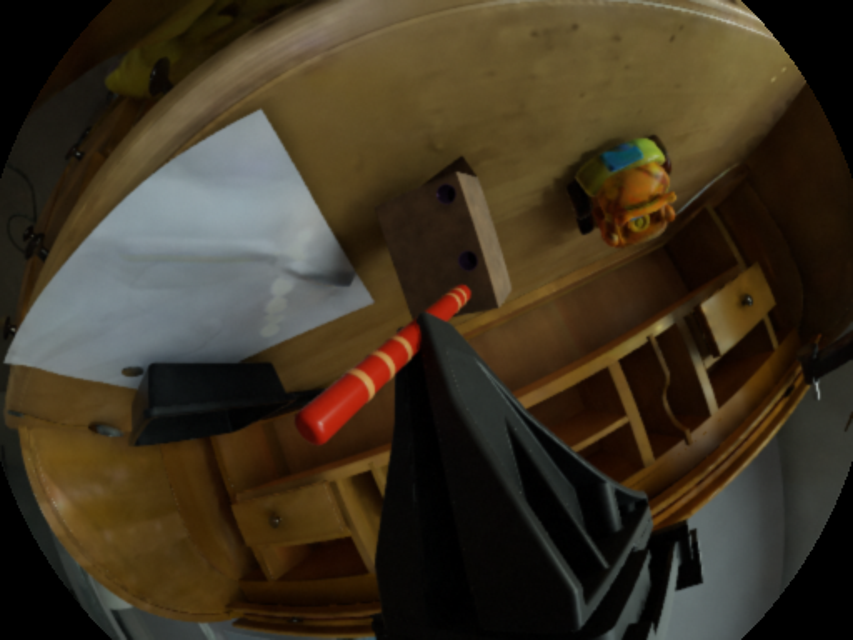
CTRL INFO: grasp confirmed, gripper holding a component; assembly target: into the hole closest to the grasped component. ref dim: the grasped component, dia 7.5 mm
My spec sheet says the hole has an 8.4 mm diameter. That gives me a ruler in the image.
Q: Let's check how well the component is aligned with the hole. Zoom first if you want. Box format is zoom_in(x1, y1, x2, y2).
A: zoom_in(360, 200, 530, 370)
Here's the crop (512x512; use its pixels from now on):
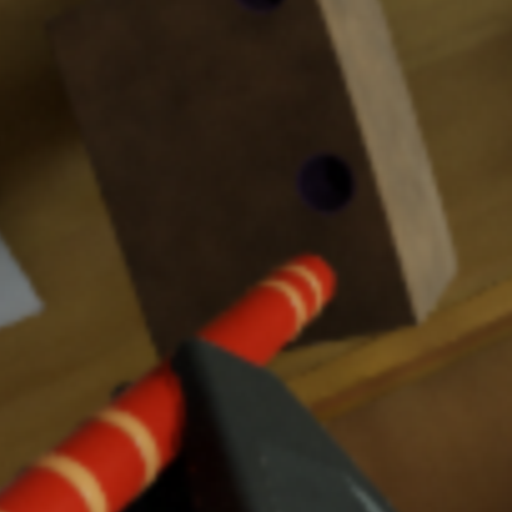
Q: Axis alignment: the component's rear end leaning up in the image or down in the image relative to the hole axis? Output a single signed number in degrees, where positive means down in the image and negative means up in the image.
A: 0
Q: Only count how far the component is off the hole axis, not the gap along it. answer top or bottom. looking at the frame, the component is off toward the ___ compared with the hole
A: bottom
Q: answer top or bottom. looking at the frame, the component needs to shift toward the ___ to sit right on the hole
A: top
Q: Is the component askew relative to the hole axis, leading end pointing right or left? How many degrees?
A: 1° left
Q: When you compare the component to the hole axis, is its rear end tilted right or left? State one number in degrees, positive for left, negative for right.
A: -1
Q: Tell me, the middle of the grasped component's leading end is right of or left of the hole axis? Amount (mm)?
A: 5 mm right
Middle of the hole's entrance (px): (325, 183)
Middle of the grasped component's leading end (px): (310, 278)
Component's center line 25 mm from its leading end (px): (237, 344)
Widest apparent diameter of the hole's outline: 57 px
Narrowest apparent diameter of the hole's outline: 53 px
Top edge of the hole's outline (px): (326, 155)
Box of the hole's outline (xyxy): [298, 155, 353, 211]
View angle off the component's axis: 24°
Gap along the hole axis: 20 mm
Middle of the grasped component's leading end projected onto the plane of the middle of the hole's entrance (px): (353, 242)
